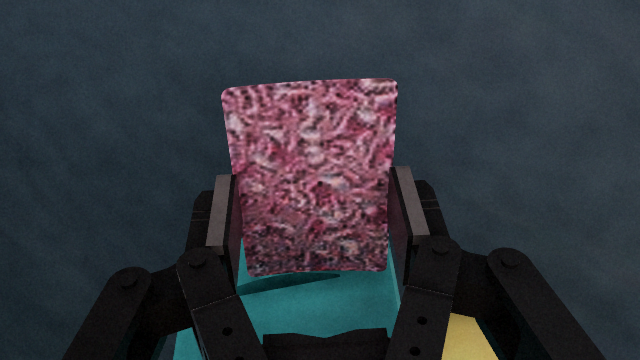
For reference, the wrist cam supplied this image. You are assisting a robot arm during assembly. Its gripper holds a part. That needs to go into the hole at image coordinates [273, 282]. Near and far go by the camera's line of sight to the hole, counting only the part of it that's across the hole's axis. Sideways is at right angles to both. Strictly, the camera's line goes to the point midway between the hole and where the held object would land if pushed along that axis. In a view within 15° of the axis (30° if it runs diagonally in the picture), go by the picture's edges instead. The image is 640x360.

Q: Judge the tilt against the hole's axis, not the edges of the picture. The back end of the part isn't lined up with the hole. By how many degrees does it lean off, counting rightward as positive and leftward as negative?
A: +13°

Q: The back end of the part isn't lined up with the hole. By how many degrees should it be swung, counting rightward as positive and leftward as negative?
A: -13°

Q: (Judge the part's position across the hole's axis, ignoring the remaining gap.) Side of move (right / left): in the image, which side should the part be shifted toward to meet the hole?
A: Left

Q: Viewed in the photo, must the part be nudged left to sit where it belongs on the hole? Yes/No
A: Yes

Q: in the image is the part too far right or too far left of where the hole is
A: too far right

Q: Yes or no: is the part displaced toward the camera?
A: Yes

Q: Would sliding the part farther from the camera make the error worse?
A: No
